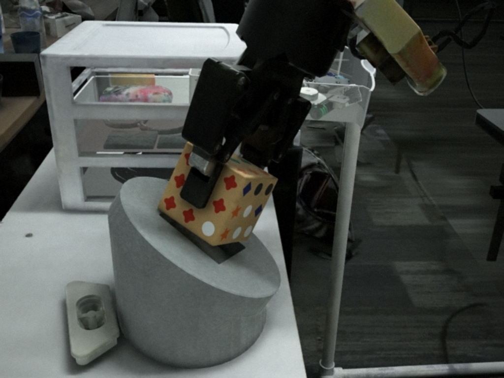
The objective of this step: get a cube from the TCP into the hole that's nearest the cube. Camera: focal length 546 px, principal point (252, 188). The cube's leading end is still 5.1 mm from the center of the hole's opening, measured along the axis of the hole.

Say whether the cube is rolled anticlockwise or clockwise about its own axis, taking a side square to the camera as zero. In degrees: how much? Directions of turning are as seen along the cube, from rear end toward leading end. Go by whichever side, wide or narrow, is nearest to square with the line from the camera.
clockwise, 27 degrees

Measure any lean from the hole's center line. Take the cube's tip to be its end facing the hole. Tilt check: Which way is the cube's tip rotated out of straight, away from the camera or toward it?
The tip is rotated 4° toward the camera.

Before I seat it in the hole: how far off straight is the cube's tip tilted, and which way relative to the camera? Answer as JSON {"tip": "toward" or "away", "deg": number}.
{"tip": "toward", "deg": 4}

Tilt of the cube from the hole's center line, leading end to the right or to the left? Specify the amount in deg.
right, 8 degrees

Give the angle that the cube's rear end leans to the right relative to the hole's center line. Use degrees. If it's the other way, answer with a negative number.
-8

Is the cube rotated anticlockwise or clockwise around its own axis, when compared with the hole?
clockwise

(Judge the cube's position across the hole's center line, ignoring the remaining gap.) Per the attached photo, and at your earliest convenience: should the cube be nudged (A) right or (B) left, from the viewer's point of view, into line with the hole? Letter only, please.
A

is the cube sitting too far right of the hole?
no

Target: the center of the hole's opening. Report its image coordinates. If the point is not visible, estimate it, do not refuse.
(204, 231)

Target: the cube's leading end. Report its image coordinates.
(203, 224)

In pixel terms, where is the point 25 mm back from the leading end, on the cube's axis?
(216, 197)

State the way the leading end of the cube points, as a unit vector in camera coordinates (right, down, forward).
[-0.43, 0.88, 0.21]

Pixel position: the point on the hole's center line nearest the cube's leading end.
(207, 227)

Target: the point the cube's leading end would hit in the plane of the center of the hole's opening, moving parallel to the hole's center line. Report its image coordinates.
(200, 229)

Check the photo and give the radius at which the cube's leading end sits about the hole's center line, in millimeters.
4.0 mm
